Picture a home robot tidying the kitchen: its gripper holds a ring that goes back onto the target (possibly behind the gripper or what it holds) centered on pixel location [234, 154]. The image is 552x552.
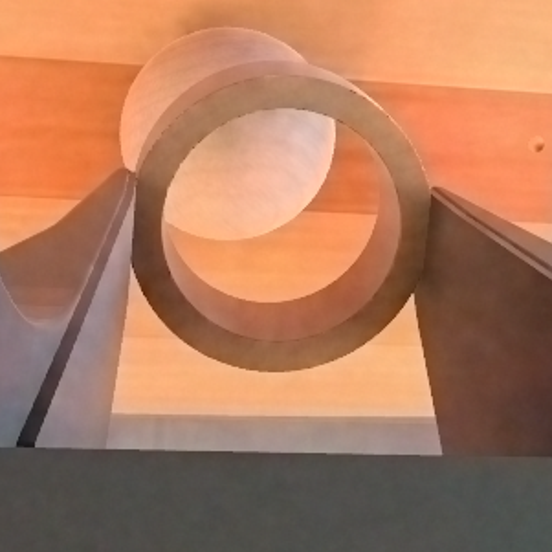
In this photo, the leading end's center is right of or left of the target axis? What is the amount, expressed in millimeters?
right, 4 mm
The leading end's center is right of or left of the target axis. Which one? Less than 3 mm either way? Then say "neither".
right
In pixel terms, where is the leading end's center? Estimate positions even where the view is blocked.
(272, 198)
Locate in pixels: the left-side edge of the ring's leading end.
(131, 202)
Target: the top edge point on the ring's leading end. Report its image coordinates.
(271, 59)
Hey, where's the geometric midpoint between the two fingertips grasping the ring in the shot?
(271, 199)
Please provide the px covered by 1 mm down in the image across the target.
5.6
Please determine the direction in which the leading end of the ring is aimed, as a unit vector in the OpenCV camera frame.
[-0.13, -0.15, 0.98]
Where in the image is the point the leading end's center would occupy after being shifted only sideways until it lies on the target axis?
(247, 196)
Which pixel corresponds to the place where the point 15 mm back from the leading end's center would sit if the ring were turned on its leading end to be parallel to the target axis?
(283, 225)
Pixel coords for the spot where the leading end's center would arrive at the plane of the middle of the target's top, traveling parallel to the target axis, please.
(256, 156)
